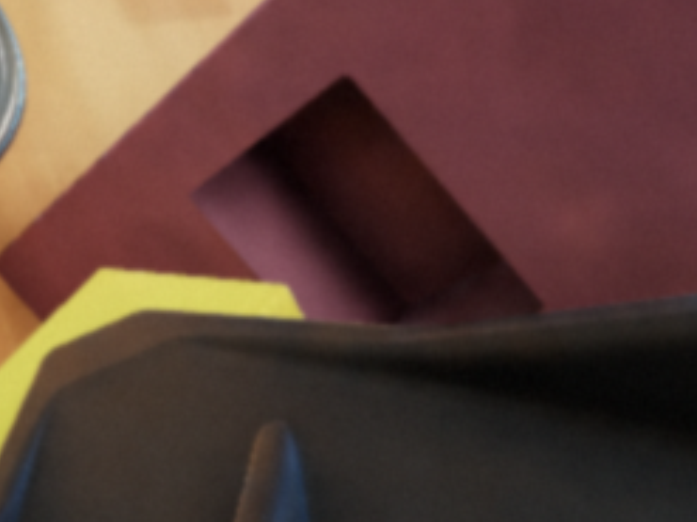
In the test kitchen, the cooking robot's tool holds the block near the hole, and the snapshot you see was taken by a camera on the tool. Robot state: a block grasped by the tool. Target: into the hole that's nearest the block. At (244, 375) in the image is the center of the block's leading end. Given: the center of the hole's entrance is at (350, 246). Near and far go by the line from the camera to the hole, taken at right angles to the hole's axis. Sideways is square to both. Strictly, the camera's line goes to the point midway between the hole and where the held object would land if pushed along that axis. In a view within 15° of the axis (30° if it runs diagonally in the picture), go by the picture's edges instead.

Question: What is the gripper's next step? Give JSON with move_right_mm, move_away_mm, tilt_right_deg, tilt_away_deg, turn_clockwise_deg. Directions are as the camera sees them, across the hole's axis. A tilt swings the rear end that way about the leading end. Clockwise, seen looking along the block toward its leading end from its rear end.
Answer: {"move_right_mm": 0.3, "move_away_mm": -7.8, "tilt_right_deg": 1, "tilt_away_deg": -7, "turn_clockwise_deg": -24}
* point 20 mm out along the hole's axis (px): (262, 358)
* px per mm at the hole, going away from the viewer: 6.0
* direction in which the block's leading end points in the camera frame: [0.58, -0.61, 0.54]
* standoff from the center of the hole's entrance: 18 mm
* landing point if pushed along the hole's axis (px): (320, 279)
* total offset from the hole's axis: 8 mm
